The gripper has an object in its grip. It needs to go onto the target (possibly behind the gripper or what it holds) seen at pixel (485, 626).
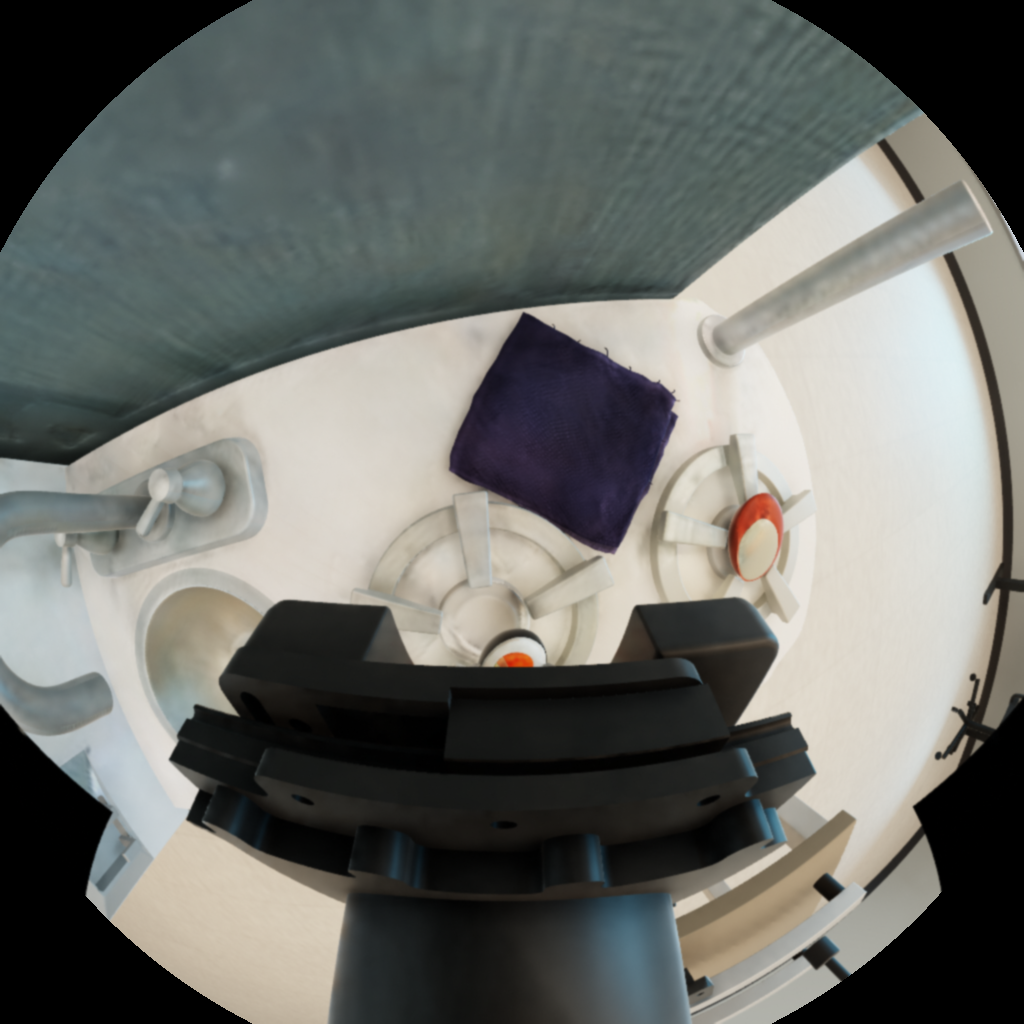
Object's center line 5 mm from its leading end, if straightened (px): [511, 666]
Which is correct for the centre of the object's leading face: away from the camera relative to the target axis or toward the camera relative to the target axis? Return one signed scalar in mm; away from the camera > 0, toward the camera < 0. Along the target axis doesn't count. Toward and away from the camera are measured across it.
11
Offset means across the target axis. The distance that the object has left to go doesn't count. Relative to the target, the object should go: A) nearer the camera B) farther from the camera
A
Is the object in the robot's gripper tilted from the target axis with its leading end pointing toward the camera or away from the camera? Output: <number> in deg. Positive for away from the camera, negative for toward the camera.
10
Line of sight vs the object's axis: 13°
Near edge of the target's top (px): [474, 595]
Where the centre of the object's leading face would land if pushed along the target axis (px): [502, 641]
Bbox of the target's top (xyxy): [451, 594, 518, 657]
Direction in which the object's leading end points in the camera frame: [-0.09, 0.16, 0.98]
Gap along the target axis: 29 mm
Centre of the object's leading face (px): [510, 662]
